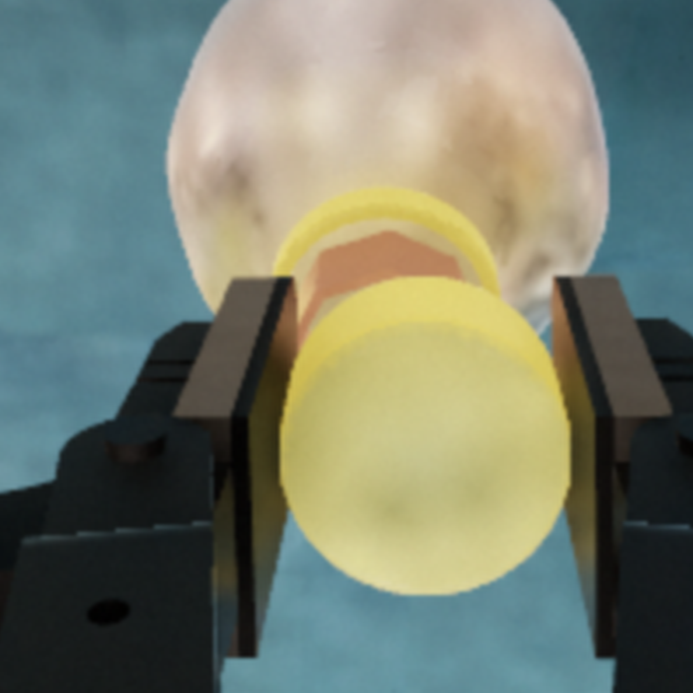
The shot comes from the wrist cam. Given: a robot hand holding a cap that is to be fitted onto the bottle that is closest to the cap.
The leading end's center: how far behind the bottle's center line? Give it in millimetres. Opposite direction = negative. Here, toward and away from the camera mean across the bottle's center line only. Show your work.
Leading end at (423,401), bottle at (383,358)
Gap along the axis ≈ 15.5 mm
Pushed straight on, it lands at (421,324)
Its miss has a component of 34.3 px toward the viewer
Scale that way ≈ 7.35 px/mm
Offset = 34.3 / 7.35 = 4.7 mm
Answer: -4.7
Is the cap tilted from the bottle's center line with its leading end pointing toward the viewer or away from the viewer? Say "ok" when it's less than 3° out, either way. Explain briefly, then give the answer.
If it were straight, the cap would be seen about 34° from end-on
It's seen about 26° from end-on
Its back end leans 34 - 26 = 8° toward the viewer, so its leading end points away from the viewer
Answer: Away
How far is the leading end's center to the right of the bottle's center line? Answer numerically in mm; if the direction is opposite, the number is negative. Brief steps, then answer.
Leading end at (423,401), bottle at (383,358)
Gap along the axis ≈ 15.5 mm
Pushed straight on, it lands at (421,324)
Its miss has a component of 38.7 px to the right
Scale that way ≈ 8.34 px/mm
Offset = 38.7 / 8.34 = 4.6 mm
Answer: 4.6
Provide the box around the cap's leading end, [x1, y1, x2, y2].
[289, 272, 558, 527]
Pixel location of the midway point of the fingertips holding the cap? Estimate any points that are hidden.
(424,384)
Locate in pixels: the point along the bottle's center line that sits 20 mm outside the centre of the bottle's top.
(380,463)
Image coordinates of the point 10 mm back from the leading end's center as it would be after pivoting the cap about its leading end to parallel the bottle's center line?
(424,459)
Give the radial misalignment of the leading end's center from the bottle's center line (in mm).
6.6 mm
